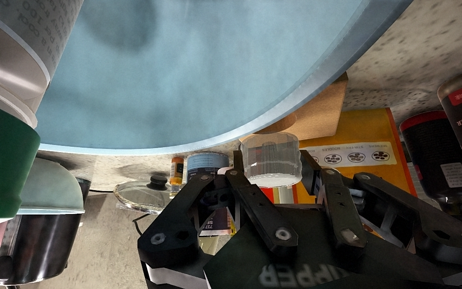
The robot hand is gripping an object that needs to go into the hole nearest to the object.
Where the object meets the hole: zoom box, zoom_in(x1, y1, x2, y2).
zoom_in(210, 90, 350, 230)
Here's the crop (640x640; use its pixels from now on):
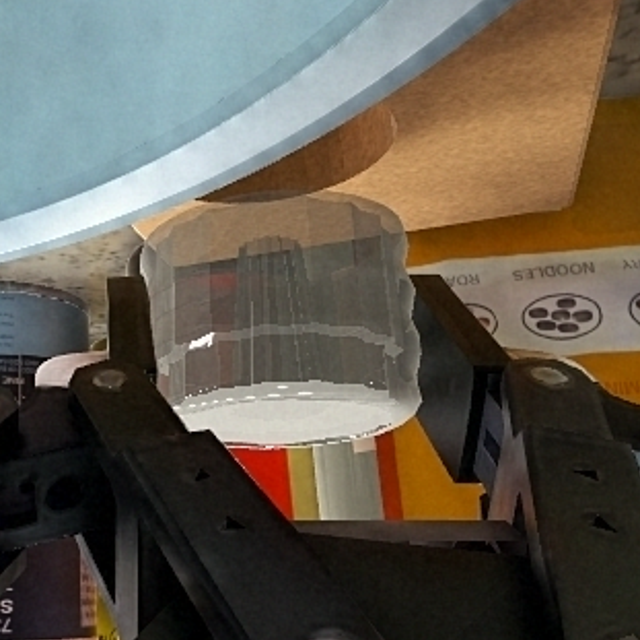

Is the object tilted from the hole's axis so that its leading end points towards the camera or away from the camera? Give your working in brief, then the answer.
If it were straight, the object would be seen about 69° from end-on
It's seen about 67° from end-on
Its rear end leans 69 - 67 = 2° towards the camera, so its leading end points away from the camera
Answer: Away

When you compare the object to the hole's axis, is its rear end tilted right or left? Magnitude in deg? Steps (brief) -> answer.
Leading end at (269, 246)
30 mm back along its center line: (282, 399)
If it were straight, that would be at (284, 400)
The difference has a component of 2.2 px left
At about 5.63 px/mm, that's 2.2 / 5.63 = 0.4 mm
Its rear end leans asin(0.4 / 30) = 1° that way, so its leading end points right
Answer: Left, 1°

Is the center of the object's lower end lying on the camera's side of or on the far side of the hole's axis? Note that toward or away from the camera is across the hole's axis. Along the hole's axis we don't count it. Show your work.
Leading end at (269, 246), hole at (260, 150)
Gap along the axis ≈ 19.5 mm
Pushed straight in, it lands at (260, 156)
Its miss has a component of 6.1 px away from the camera
Scale that way ≈ 2.28 px/mm
Offset = 6.1 / 2.28 = 2.7 mm
Answer: Far side
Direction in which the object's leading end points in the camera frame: [0.00, -0.92, 0.40]
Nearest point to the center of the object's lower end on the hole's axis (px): (269, 241)
